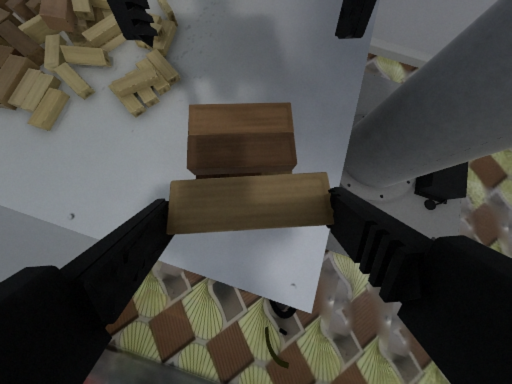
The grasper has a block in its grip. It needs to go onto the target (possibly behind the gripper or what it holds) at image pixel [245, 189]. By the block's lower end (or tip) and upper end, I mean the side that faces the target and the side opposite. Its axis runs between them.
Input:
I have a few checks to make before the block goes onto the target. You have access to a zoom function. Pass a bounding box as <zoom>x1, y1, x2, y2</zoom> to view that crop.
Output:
<zoom>160, 110, 400, 350</zoom>
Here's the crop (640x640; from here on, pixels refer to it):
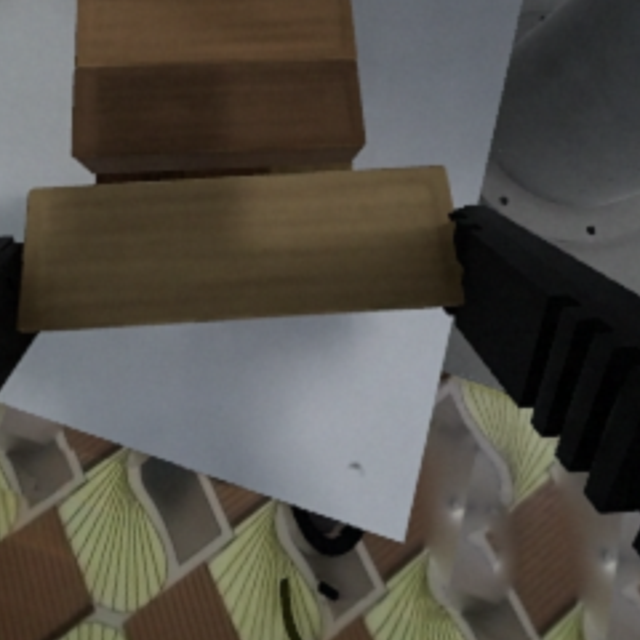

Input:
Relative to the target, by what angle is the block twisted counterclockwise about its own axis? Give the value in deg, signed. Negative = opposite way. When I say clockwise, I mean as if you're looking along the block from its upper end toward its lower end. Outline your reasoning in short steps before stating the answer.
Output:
Across its lower end, its midline runs from (60, 268) to (425, 246)
Matched to the target, that would run from (60, 266) to (426, 249)
So it's rolled about 1° counterclockwise
Answer: 1

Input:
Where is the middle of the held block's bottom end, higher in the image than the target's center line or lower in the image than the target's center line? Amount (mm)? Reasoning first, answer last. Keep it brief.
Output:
Lower end at (244, 257), target at (226, 211)
Gap along the axis ≈ 25.8 mm
Pushed straight on, it lands at (243, 268)
Its miss has a component of 57.1 px toward the bottom of the picture
Scale that way ≈ 4.03 px/mm
Offset = 57.1 / 4.03 = 14.2 mm
Answer: lower, 14.2 mm

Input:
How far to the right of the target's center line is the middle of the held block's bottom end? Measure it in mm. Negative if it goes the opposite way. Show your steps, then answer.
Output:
Lower end at (244, 257), target at (226, 211)
Gap along the axis ≈ 25.8 mm
Pushed straight on, it lands at (243, 268)
Its miss has a component of 17.2 px right
Scale that way ≈ 4.07 px/mm
Offset = 17.2 / 4.07 = 4.2 mm
Answer: 4.2

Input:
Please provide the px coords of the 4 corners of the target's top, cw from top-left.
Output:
(181, 169), (269, 166), (274, 255), (182, 259)

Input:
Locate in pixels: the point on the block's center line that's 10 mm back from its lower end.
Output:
(242, 247)

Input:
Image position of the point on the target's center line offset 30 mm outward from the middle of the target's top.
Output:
(221, 175)

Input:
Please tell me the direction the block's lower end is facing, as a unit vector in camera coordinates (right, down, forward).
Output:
[0.00, 0.26, 0.97]

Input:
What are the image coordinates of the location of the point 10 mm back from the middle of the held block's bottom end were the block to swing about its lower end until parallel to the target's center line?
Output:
(244, 251)
